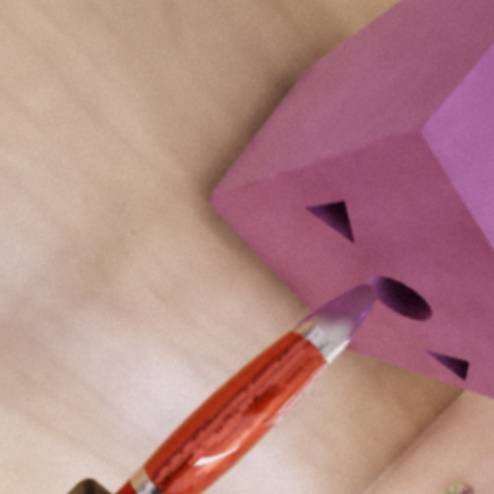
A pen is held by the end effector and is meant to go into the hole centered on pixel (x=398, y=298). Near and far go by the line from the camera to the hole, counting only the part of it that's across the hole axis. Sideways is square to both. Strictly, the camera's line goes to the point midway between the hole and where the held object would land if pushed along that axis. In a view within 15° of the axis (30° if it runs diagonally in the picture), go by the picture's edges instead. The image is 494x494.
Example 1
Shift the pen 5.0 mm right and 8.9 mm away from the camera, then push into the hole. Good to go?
No. Tilt the pen's tail end 5 deg right and 4 deg away from the camera, pivoting on its leading end. Then make that move, and slide it straight in.
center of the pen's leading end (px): (369, 290)
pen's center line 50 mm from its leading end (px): (174, 474)
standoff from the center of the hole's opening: 5.0 mm
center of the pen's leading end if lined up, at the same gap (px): (380, 318)
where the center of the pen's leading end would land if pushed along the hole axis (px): (389, 268)
